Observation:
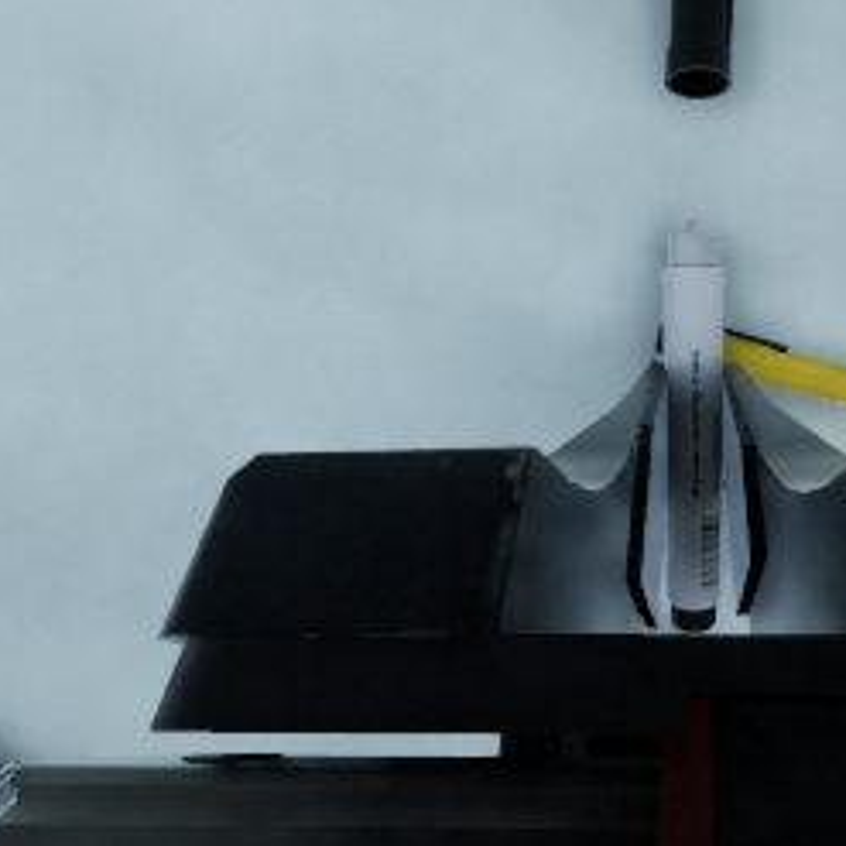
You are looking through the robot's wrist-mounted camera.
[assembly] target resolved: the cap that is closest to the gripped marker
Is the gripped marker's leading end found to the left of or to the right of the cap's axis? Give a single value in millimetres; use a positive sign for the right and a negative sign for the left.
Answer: -0.5
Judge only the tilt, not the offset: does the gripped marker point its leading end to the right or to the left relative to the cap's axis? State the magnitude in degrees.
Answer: 1 degree left
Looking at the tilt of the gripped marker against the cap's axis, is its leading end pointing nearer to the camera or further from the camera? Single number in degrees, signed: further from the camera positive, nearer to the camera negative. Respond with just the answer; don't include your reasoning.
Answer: 0
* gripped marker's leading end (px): (694, 216)
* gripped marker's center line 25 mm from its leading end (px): (694, 317)
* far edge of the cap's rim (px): (698, 97)
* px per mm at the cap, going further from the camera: 2.0
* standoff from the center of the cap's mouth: 31.2 mm
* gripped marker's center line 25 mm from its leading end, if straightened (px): (693, 317)
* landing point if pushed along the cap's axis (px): (696, 83)
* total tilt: 1 degree
